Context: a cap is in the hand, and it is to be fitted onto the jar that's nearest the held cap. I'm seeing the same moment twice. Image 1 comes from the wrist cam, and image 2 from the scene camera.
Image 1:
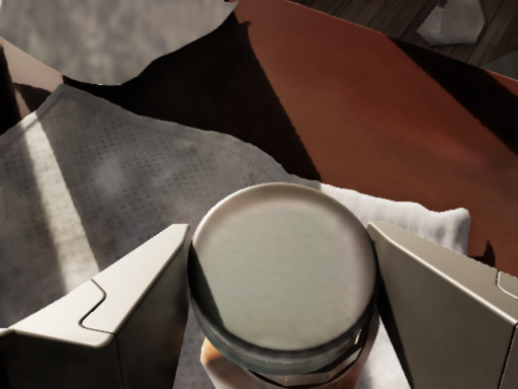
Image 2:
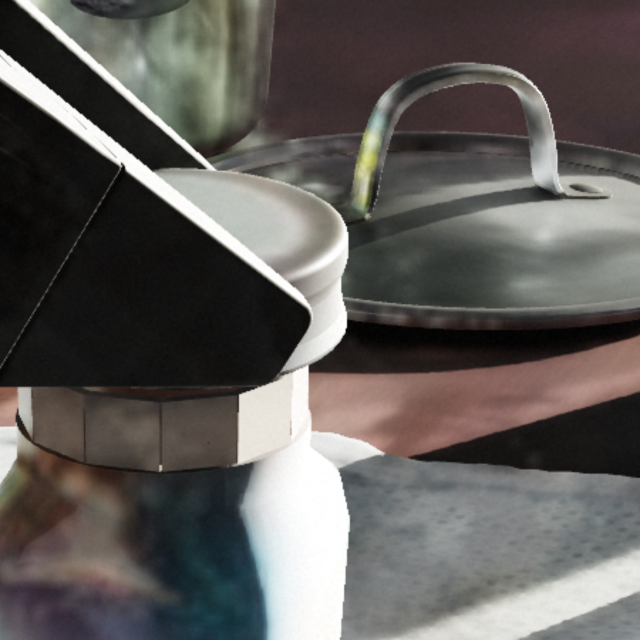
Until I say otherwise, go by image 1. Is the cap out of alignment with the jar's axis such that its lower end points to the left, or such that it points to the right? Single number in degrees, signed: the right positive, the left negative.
-3.8
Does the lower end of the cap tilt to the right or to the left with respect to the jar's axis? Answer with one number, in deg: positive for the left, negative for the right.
3.8
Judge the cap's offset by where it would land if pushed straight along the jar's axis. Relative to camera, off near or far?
Far
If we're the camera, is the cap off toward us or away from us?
away from us
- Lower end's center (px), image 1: (279, 283)
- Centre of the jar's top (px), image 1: (297, 297)
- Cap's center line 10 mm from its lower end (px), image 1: (283, 264)
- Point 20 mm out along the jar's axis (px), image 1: (302, 257)
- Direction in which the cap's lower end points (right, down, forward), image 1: [-0.05, 0.57, 0.82]
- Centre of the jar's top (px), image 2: (163, 348)
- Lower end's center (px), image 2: (178, 320)
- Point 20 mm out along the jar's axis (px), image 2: (162, 190)
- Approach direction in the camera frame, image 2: [-0.01, 0.90, 0.43]
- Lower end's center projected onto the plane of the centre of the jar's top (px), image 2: (178, 335)
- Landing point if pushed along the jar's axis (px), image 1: (279, 287)
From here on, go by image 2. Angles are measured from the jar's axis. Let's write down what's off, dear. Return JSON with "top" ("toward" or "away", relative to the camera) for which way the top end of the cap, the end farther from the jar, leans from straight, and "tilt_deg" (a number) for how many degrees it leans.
{"top": "toward", "tilt_deg": 3.8}
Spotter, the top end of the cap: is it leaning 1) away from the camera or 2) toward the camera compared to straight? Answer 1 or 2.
2
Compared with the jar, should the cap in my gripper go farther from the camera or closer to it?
It should go closer to the camera.
